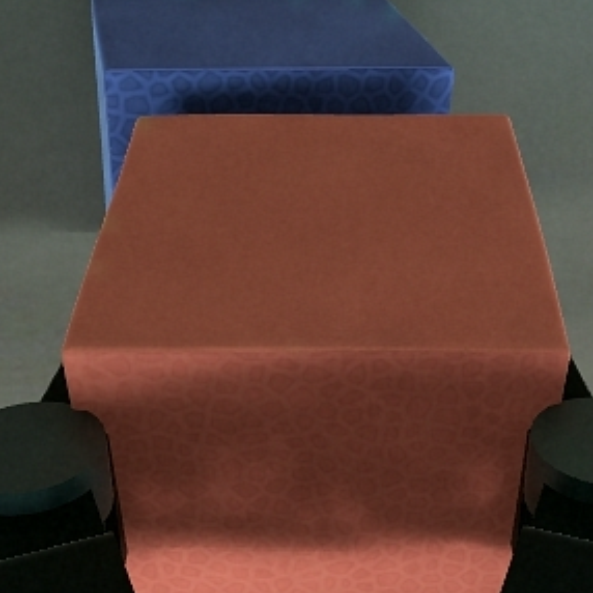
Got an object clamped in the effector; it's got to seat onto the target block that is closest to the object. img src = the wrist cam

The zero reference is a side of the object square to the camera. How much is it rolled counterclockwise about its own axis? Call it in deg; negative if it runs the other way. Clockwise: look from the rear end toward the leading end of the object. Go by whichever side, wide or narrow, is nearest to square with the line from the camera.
-0.4

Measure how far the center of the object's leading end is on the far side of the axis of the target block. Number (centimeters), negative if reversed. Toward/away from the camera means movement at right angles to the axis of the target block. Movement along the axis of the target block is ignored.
0.44

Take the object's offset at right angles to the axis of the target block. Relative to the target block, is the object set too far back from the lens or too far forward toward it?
Too far back from the lens, 4.4 mm.

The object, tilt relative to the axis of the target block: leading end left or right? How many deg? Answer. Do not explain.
Right, 12.7 degrees

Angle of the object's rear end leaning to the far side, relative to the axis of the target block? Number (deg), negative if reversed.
3.1

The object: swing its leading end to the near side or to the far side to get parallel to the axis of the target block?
Far side

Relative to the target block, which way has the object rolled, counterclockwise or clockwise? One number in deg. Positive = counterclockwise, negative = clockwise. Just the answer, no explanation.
2.8
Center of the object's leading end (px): [322, 264]
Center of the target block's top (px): [283, 227]
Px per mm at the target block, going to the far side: 4.9
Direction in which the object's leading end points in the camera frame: [-0.06, -0.61, 0.79]
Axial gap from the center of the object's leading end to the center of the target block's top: 0.97 cm
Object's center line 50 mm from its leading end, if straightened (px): [392, 432]
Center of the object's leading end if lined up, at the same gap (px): [292, 252]
